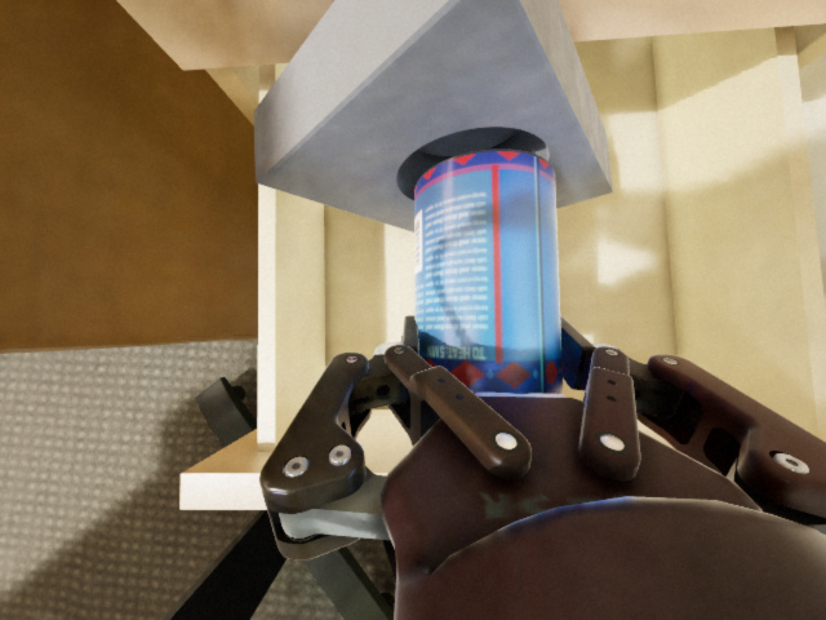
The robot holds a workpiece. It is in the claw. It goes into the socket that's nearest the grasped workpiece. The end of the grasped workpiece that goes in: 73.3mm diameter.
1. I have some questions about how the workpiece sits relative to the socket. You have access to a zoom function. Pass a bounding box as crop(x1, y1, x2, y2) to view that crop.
crop(260, 10, 740, 490)
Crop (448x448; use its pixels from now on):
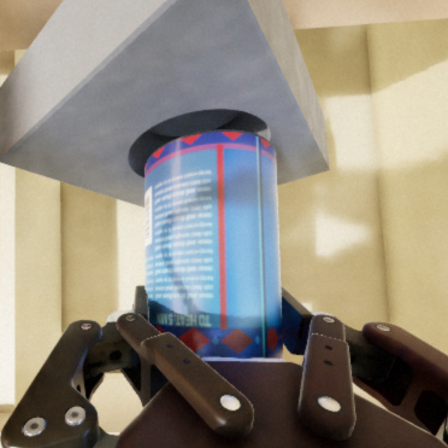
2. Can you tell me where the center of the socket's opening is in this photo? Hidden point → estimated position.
(195, 155)
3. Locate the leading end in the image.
(206, 166)
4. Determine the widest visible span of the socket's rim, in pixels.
145
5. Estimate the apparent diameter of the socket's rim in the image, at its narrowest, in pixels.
70
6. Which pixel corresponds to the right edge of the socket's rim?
(269, 142)
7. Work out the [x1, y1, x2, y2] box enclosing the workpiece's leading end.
[145, 127, 275, 191]
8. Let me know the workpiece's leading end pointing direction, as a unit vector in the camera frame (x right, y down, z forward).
[0.00, -1.00, 0.07]
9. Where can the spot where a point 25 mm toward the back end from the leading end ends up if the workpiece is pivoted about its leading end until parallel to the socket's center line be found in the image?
(210, 208)
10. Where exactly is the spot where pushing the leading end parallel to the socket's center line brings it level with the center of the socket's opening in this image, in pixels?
(206, 162)
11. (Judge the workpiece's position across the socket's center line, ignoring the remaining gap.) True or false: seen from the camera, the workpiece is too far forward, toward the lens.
False
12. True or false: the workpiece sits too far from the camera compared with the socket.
True
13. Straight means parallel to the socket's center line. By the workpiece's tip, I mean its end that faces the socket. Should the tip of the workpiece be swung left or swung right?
It should be swung left.
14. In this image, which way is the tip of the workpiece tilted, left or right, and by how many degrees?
Right, 3.1 degrees
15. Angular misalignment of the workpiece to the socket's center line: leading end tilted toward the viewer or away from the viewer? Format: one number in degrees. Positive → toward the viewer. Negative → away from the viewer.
-1.3
